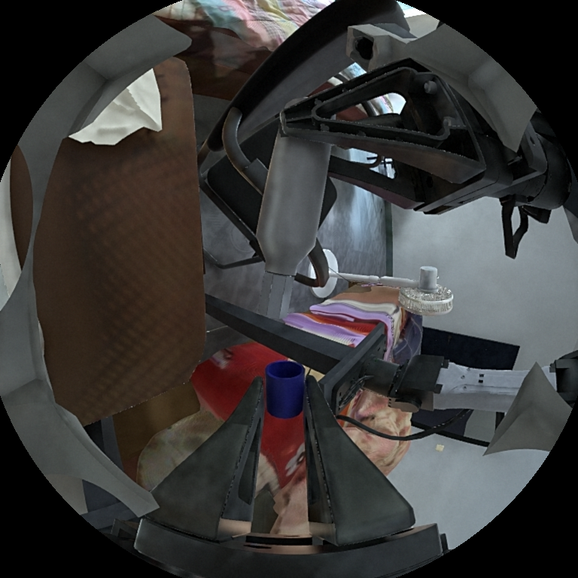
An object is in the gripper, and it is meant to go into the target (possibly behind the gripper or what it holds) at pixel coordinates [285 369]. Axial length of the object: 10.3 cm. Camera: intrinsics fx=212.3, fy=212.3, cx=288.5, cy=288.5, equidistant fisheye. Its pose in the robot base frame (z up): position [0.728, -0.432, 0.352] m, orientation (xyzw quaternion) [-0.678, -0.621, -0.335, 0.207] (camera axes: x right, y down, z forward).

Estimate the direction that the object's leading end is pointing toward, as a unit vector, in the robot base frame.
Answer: [0.98, -0.15, -0.10]
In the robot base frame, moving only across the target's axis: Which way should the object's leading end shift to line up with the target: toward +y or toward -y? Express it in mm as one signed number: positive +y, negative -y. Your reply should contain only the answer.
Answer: -1
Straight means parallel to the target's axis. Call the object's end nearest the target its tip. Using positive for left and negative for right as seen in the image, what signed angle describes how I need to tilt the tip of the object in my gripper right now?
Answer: -9°
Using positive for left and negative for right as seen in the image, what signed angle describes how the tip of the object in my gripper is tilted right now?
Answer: 9°
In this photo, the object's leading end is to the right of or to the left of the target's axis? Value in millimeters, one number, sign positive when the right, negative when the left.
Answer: -6
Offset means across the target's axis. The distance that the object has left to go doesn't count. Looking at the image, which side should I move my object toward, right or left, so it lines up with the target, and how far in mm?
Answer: Right, 6 mm
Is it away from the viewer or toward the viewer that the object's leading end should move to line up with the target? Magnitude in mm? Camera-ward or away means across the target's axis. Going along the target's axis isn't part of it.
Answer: 8 mm toward
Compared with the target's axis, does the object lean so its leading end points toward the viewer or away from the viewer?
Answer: Away
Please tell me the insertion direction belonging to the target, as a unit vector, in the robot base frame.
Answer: [1.00, -0.07, 0.04]
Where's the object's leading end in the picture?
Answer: (272, 313)
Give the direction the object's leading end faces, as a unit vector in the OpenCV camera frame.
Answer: [-0.18, 0.97, 0.16]
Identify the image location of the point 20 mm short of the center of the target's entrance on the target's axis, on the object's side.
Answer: (286, 326)
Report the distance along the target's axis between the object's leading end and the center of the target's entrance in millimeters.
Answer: 24 mm
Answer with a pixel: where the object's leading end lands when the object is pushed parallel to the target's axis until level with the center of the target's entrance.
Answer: (272, 361)
